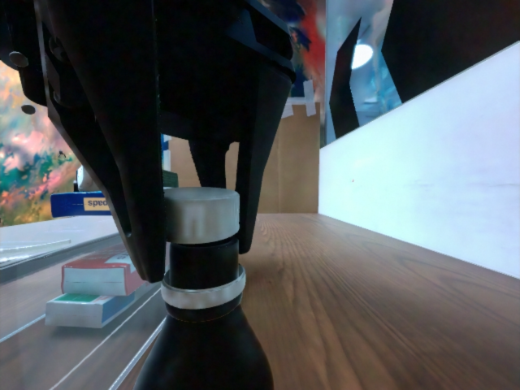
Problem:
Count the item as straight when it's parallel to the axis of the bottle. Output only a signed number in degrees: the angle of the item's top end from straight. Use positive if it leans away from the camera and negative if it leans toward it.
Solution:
-8
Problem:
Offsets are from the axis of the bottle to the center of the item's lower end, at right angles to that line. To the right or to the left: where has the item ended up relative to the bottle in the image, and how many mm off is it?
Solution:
To the left, 2.5 mm
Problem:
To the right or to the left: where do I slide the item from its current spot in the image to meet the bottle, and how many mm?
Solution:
To the right, 2.5 mm
